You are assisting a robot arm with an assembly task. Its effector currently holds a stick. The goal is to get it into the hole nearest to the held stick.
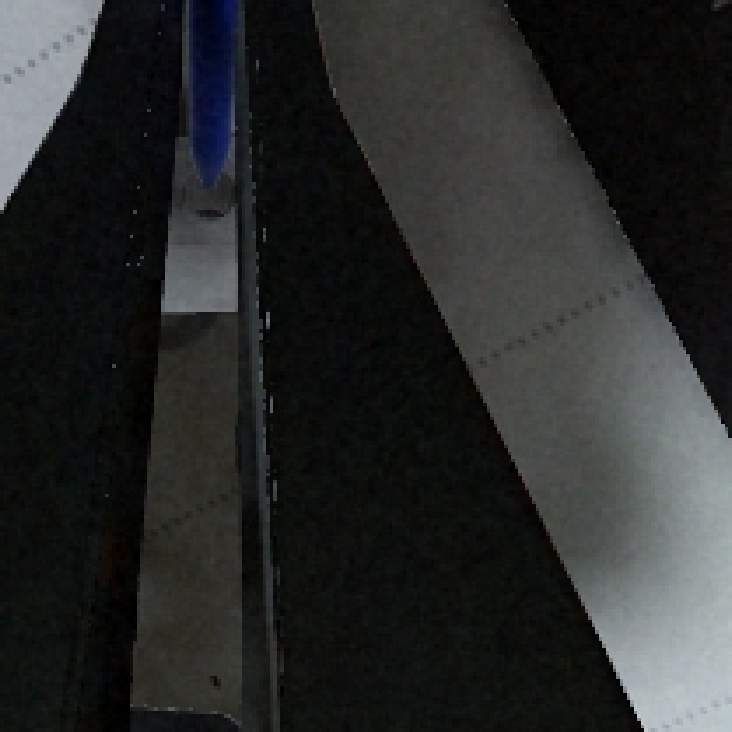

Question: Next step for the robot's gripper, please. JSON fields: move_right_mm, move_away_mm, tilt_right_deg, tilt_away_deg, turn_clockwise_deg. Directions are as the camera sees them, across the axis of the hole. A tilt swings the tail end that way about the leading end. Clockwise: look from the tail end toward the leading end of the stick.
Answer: {"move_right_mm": 0.1, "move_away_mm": -0.2, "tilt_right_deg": 0, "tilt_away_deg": 0, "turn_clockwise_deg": 0}
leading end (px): (209, 184)
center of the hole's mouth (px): (209, 193)
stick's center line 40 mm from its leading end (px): (213, 49)
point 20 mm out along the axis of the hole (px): (212, 133)
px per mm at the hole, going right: 6.5
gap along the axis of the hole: 2.6 mm
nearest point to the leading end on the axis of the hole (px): (209, 186)
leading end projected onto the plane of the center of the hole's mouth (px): (208, 191)
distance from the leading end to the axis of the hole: 0.3 mm
